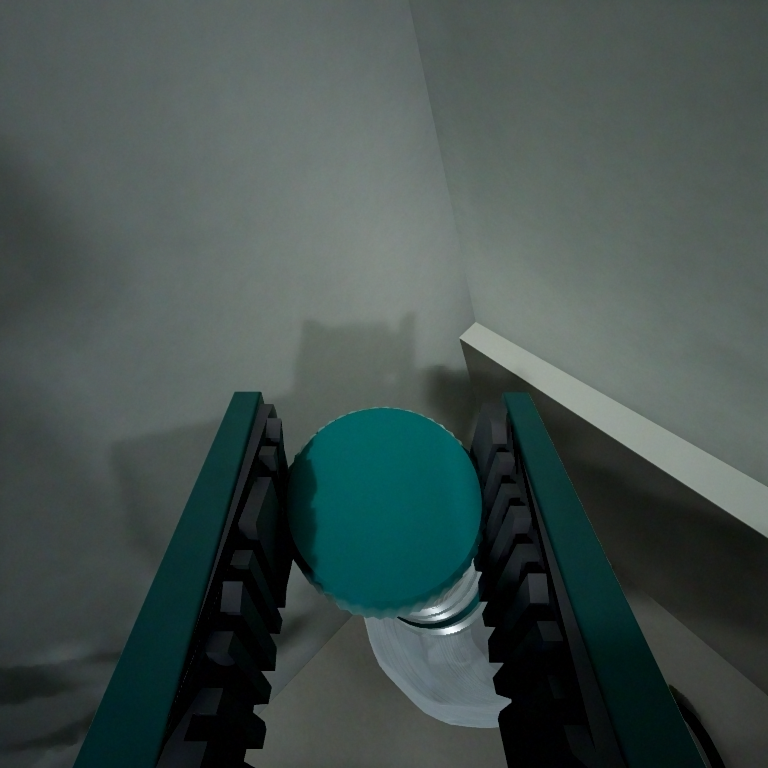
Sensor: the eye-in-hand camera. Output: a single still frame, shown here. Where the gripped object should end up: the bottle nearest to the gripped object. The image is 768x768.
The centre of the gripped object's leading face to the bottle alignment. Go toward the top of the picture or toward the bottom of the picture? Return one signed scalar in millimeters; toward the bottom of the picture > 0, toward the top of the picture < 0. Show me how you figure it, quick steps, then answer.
Leading end at (382, 515), bottle at (416, 546)
Gap along the axis ≈ 25.0 mm
Pushed straight on, it lands at (417, 546)
Its miss has a component of 0.3 px toward the bottom of the picture
Scale that way ≈ 4.73 px/mm
Offset = 0.3 / 4.73 = 0.1 mm
=> -0.1
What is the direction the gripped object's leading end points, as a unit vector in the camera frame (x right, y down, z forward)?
[-0.02, 0.55, 0.84]
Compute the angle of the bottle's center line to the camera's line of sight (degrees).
19 degrees
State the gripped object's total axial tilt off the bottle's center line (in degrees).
19 degrees
